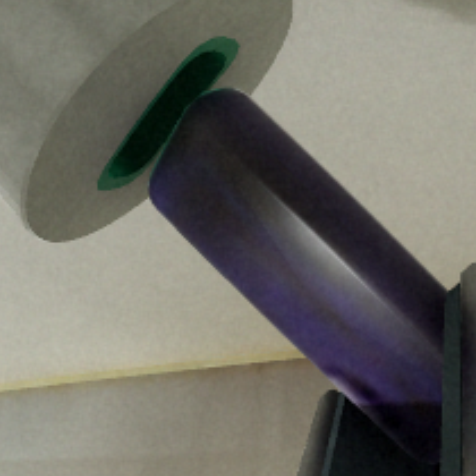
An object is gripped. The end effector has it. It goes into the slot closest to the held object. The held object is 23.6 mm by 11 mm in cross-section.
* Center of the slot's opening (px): x=165, y=115
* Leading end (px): x=179, y=133
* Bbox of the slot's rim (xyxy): [109, 50, 226, 178]
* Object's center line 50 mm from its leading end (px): x=411, y=362
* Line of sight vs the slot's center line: 67.4 deg
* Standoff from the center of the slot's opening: 2.2 mm
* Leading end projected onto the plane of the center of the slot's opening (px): x=170, y=124
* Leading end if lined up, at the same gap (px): x=175, y=125
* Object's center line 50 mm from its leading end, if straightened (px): x=407, y=363
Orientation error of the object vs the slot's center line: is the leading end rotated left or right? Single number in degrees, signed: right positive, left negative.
-0.6
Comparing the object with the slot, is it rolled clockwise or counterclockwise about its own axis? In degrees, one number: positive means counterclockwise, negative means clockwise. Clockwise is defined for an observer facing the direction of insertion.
18.2
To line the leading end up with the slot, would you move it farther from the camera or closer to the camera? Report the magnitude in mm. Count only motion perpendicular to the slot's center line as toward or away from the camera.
Closer, 3.7 mm
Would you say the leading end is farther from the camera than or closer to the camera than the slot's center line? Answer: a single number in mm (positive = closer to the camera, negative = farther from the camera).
-3.7
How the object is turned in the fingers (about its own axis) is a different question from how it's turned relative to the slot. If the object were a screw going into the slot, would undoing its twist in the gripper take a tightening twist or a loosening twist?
It would take a tightening twist of 9.7 degrees.
